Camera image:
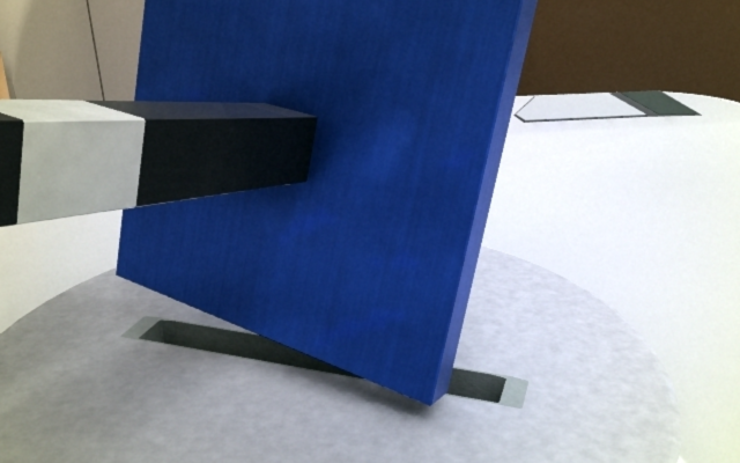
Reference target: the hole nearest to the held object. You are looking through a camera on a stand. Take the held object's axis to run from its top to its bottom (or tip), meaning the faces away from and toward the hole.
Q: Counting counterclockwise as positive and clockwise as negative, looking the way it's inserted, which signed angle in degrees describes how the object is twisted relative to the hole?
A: -11°

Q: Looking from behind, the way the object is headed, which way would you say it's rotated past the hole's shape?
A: Clockwise.

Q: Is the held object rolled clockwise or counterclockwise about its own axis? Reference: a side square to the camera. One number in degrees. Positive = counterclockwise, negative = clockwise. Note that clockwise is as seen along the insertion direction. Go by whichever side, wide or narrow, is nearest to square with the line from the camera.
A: -33

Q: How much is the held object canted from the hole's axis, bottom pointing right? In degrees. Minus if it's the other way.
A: -12

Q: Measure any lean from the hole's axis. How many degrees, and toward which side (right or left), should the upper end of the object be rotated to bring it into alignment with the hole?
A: 12° to the left

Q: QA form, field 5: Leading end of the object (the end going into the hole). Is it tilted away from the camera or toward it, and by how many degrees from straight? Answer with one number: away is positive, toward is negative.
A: -7°
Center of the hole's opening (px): (313, 356)
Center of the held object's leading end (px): (267, 329)
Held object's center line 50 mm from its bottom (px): (307, 77)
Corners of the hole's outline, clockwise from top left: (138, 338), (161, 318), (506, 377), (499, 403)
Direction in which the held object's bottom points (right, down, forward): [-0.18, 0.95, 0.25]
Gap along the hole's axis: 7 mm
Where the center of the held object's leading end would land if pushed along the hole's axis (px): (269, 359)
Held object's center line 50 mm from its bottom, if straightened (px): (248, 77)
